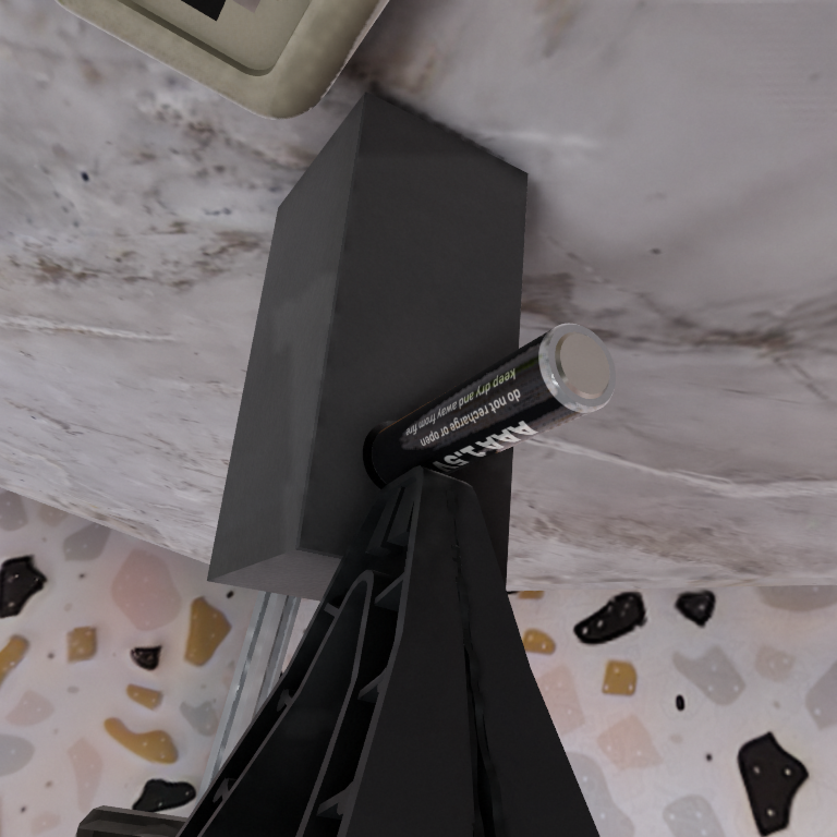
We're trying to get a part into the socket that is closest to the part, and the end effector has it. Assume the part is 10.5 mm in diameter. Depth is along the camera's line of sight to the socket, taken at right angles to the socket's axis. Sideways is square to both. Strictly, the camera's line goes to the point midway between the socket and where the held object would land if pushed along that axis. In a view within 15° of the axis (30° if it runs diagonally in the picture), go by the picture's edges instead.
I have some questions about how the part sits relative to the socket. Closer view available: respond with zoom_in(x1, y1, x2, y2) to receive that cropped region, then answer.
zoom_in(270, 330, 550, 610)
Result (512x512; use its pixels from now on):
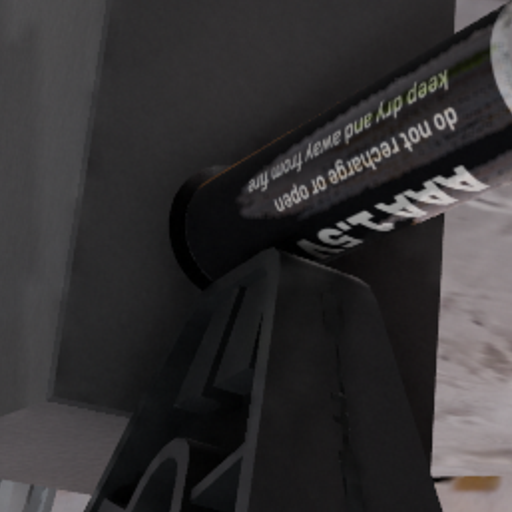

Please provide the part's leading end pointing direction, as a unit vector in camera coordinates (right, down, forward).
[-0.50, 0.29, 0.82]

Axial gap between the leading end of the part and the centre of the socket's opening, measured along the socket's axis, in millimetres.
1.8 mm

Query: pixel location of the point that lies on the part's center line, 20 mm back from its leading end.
(355, 173)

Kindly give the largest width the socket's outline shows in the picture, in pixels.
141

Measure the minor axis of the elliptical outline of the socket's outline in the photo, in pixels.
119

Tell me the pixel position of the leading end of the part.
(229, 238)

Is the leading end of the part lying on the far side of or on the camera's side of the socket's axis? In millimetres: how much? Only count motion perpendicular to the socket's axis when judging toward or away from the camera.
1.6 mm to the camera's side

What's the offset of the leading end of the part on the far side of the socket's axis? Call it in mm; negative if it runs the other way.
-1.6

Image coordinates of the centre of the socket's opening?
(231, 233)

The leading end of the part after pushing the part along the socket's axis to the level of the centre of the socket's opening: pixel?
(219, 242)

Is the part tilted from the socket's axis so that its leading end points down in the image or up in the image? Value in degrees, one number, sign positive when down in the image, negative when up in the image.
1.0
